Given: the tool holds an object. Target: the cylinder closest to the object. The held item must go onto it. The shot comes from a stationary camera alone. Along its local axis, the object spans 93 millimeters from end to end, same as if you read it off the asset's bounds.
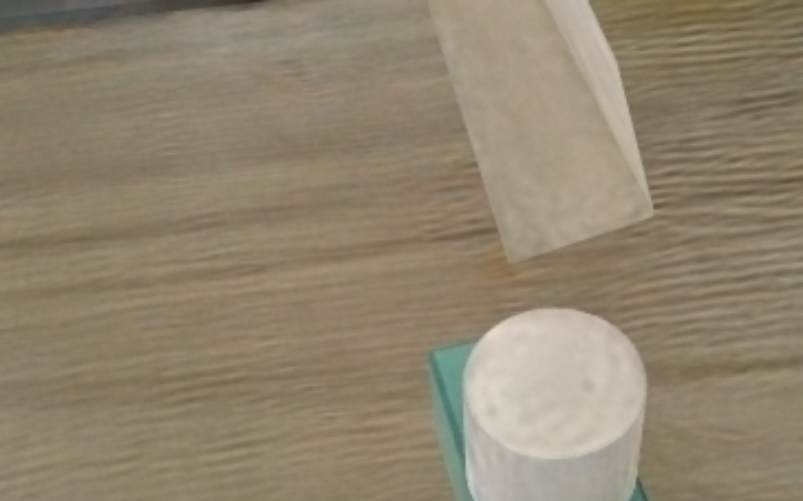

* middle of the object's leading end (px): [560, 167]
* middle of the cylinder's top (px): [554, 378]
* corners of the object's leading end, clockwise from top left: [483, 111], [608, 72], [646, 227], [510, 266]
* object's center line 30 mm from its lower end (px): [502, 26]
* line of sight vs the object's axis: 37.6°
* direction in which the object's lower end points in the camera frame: [0.35, 0.45, 0.82]
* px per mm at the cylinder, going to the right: 6.3
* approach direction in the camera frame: [0.09, 0.55, 0.83]
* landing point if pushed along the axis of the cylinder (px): [554, 330]
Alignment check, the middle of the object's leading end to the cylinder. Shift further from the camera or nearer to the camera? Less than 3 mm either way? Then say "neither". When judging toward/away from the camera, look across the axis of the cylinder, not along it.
nearer
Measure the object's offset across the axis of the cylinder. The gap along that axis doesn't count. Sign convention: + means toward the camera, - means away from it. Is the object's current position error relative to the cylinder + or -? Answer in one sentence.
The error is -.
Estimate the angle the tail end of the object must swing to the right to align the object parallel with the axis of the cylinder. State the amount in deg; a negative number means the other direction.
14.8
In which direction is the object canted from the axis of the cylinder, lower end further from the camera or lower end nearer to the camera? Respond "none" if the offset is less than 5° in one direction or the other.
further
